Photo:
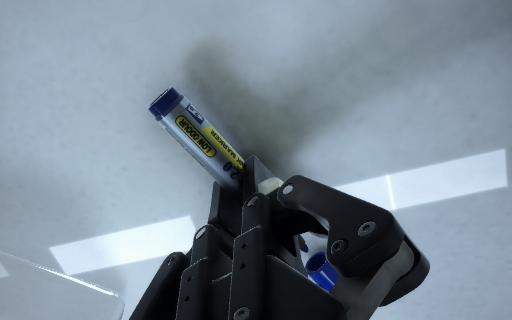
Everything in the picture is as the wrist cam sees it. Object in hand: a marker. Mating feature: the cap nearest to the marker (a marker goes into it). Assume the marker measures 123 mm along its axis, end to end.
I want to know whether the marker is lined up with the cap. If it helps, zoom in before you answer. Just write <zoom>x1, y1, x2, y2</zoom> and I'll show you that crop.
<zoom>280, 210, 380, 310</zoom>
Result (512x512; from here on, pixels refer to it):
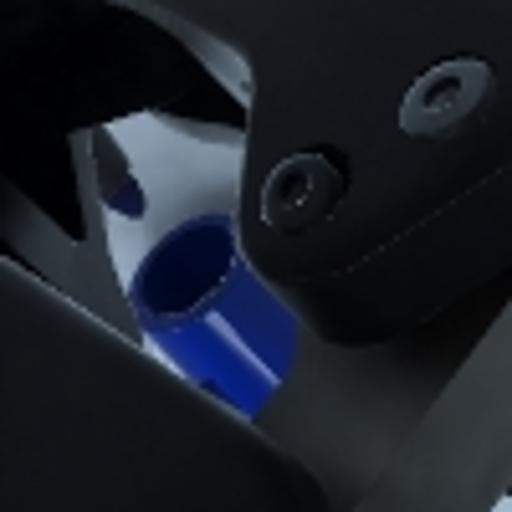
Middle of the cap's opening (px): (186, 269)
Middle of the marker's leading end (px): (142, 214)
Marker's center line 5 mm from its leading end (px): (117, 188)
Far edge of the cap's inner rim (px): (164, 245)
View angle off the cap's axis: 57°
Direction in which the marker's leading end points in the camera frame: [0.63, 0.69, 0.36]
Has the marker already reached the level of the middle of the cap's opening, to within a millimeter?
No
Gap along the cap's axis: 11.0 mm
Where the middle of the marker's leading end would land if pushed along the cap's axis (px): (197, 275)
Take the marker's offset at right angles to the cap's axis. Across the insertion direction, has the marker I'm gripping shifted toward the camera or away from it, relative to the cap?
It has shifted toward the camera.
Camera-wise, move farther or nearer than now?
Farther
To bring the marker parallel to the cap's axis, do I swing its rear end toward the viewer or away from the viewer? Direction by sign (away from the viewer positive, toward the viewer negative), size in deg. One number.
4
